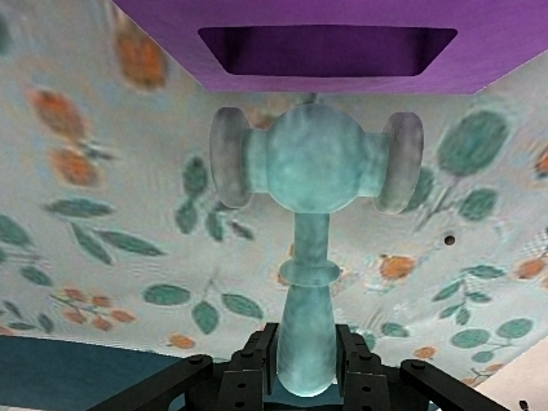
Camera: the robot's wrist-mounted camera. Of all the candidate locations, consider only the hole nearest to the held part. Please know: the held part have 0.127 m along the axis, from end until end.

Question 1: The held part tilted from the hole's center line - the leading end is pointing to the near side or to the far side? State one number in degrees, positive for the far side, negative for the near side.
-1

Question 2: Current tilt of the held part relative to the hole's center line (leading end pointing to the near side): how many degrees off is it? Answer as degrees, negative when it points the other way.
1

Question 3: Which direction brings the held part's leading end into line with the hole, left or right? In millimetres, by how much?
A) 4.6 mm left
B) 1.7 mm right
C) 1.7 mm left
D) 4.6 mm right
B

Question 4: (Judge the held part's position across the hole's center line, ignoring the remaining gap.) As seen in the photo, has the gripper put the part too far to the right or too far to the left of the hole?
It has put it too far to the left.

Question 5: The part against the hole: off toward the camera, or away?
away

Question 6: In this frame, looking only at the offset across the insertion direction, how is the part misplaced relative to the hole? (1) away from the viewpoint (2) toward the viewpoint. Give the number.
1

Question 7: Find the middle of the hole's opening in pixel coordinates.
(323, 56)

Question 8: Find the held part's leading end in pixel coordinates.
(316, 104)

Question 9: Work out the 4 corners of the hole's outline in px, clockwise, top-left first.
(190, 24), (466, 25), (416, 78), (229, 76)

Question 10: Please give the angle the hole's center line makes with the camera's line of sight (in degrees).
71°

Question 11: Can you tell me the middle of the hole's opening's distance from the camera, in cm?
12.4 cm

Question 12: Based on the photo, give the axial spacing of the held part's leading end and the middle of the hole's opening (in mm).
12.4 mm

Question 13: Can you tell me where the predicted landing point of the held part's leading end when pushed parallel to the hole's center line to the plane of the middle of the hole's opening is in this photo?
(318, 61)
